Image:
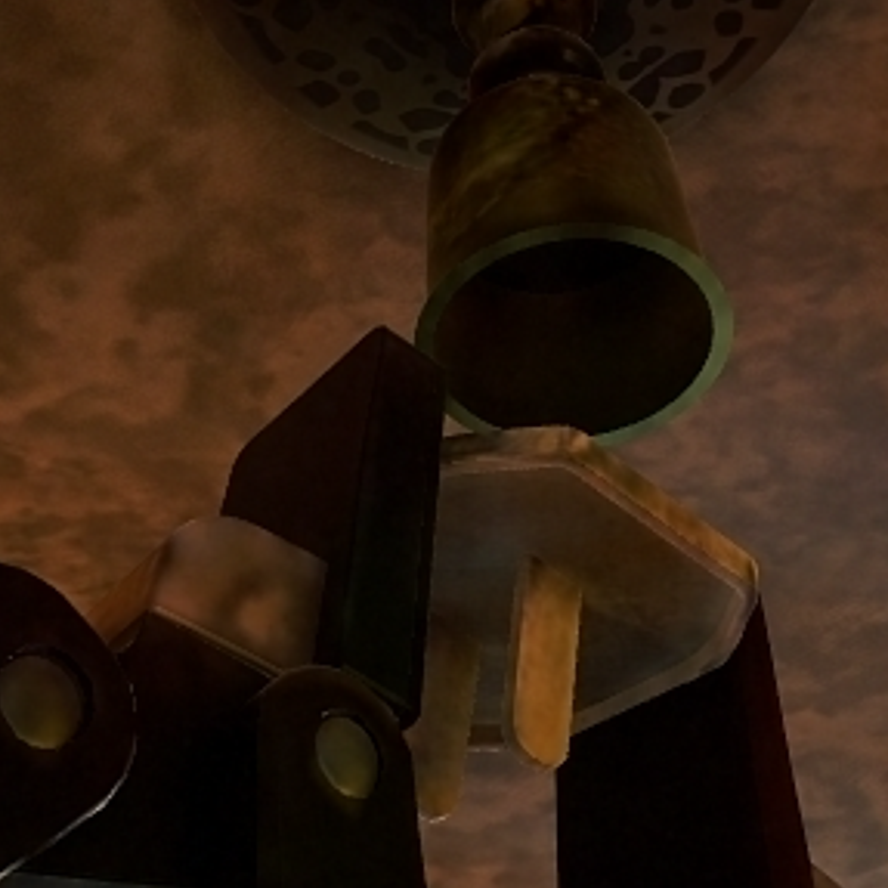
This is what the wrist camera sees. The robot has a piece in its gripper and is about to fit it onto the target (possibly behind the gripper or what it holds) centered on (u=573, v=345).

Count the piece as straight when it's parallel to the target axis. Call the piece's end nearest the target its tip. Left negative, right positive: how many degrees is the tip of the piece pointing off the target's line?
9°
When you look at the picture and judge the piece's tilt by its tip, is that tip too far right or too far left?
The tip is too far right.
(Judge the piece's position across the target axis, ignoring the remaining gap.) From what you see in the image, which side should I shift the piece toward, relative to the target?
The right
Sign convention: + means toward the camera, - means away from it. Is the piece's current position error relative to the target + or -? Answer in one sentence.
The error is -.
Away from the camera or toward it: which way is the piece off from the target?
away
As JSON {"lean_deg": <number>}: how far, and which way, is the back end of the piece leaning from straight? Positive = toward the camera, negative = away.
{"lean_deg": 2}
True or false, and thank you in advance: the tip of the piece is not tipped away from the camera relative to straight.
False
